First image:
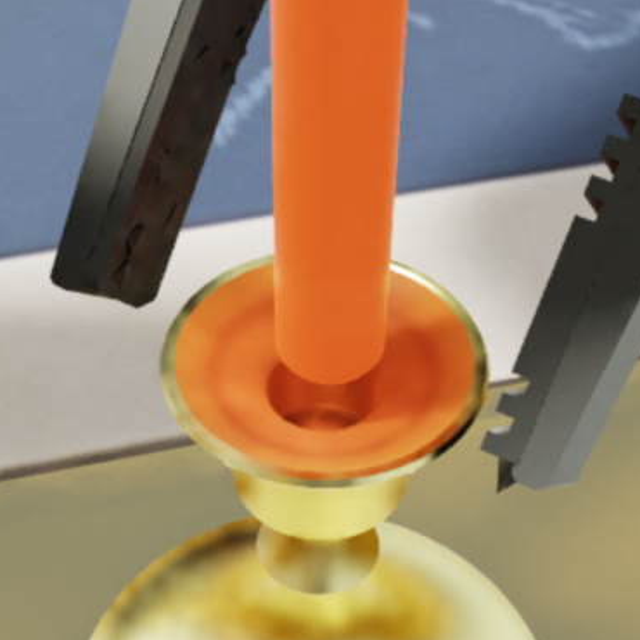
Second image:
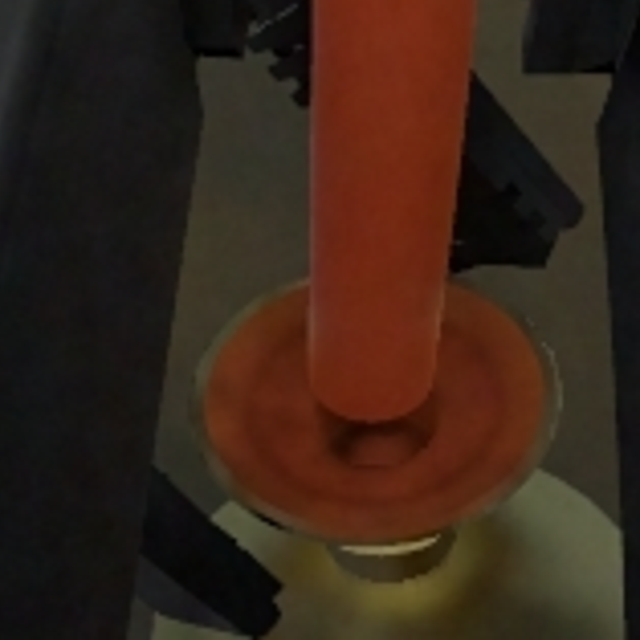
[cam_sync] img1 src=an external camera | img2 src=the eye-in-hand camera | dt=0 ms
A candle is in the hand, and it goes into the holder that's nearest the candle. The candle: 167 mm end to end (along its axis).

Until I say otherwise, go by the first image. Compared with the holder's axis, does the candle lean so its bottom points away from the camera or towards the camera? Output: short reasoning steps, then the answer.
If it were straight, the candle would be seen about 45° from end-on
It's seen about 40° from end-on
Its rear end leans 45 - 40 = 5° towards the camera, so its bottom points away from the camera
Final answer: away
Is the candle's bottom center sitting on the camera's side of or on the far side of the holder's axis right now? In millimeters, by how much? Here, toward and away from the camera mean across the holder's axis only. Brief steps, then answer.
The first image: bottom at [330, 346], holder at [323, 356]
The second image: bottom at [370, 378], holder at [373, 391]
Let g be the gap along the axis, d the offset away from the first image's camera, and s the offset to the right in the first image
s ≈ 0.6 mm
In the first image it looks 1.1 mm out along the axis: 0.7 g + 0.71 d = 1.1
In the second image it looks -0.1 mm across the axis (right is positive): -0.99 d + 0.17 s = -0.1
Solving: g = 1.4 mm, d = 0.2 mm
Final answer: 0.2 mm to the far side
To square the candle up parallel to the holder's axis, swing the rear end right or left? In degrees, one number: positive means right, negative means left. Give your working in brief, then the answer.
Bottom at [330, 346]
30 mm back along its center line: [335, 135]
If it were straight, that would be at [338, 114]
The difference has a component of 1.9 px left
At about 10.98 px/mm, that's 1.9 / 10.98 = 0.2 mm
Its rear end leans asin(0.2 / 30) = 0° that way
Final answer: 0
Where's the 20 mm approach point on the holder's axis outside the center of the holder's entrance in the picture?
[328, 211]
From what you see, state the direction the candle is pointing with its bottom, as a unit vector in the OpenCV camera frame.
[0.03, 0.59, 0.81]
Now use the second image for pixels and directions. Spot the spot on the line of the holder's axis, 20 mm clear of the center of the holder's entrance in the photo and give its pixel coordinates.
[359, 271]
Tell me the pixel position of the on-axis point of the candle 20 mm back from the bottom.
[379, 258]
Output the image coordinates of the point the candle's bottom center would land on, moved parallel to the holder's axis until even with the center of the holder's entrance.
[371, 386]
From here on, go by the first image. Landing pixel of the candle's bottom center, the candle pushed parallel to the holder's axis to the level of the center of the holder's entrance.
[329, 355]
